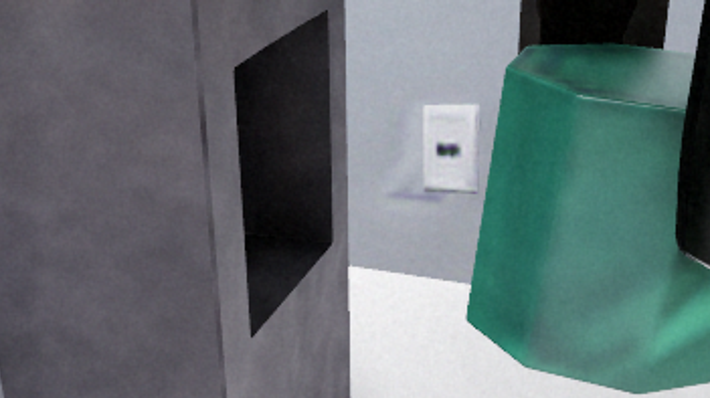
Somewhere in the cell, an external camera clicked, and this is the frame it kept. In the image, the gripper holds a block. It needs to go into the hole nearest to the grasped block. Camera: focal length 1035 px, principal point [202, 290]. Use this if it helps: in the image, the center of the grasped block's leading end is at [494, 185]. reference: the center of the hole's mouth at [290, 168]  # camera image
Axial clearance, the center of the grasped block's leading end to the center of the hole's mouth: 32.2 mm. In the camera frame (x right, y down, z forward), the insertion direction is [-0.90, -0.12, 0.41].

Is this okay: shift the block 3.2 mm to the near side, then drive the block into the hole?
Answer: No. Swing the block's tail end 5.4 deg toward the top of the picture, pivoting on its leading end. Turn it 2.9 deg counterclockwise, as seen from its tail end. Then make that move, and push it straight in.
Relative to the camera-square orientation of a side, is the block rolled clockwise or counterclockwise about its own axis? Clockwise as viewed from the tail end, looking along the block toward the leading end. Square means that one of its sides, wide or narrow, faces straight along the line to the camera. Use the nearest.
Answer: counterclockwise
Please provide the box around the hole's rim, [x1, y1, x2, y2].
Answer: [233, 8, 333, 341]
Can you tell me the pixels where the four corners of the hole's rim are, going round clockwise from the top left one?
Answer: [233, 66], [328, 8], [333, 242], [250, 341]
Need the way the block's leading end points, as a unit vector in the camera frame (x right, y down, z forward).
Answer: [-0.90, -0.22, 0.38]
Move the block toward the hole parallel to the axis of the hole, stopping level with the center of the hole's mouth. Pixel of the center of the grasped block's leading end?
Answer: [297, 169]
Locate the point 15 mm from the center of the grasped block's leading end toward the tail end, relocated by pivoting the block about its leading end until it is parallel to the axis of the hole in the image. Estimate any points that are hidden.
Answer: [598, 194]
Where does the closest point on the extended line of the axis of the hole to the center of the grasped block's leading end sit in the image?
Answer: [491, 184]
